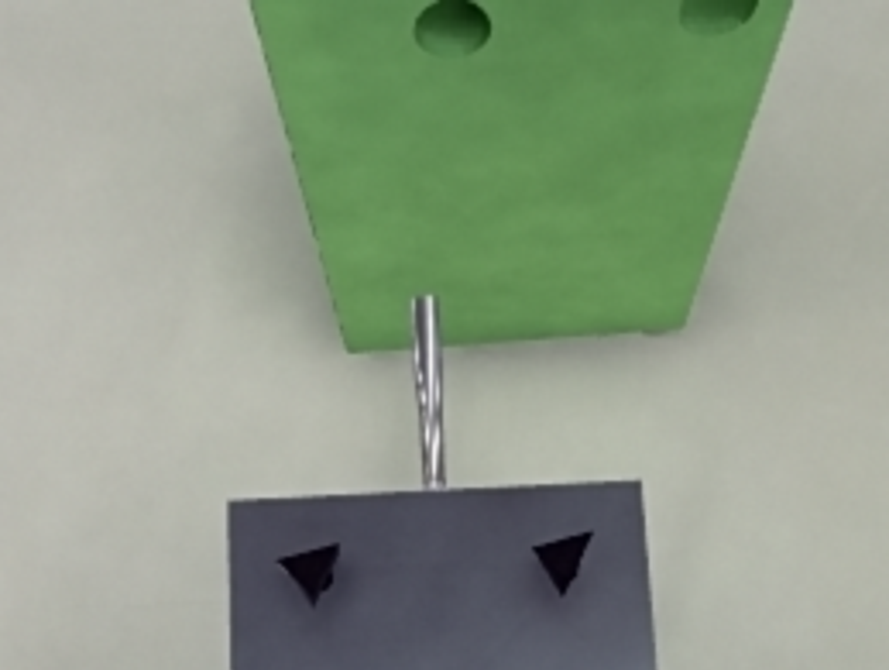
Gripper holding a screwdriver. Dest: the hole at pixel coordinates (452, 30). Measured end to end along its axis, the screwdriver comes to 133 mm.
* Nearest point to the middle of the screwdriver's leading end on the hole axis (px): (464, 225)
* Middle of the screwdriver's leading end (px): (424, 297)
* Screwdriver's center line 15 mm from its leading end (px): (431, 424)
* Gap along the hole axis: 23.3 mm
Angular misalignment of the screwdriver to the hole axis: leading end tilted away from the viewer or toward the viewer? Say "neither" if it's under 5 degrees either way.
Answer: Toward
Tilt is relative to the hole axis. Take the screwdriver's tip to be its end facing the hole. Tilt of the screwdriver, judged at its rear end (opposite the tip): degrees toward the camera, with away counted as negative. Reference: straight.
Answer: -20°
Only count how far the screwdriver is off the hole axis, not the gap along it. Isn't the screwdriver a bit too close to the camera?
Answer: No
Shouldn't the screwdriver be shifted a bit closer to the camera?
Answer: Yes
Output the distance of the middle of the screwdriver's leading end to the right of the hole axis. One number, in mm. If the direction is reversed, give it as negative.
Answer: -5.3
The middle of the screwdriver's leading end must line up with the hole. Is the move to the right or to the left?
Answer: Right
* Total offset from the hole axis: 14.1 mm
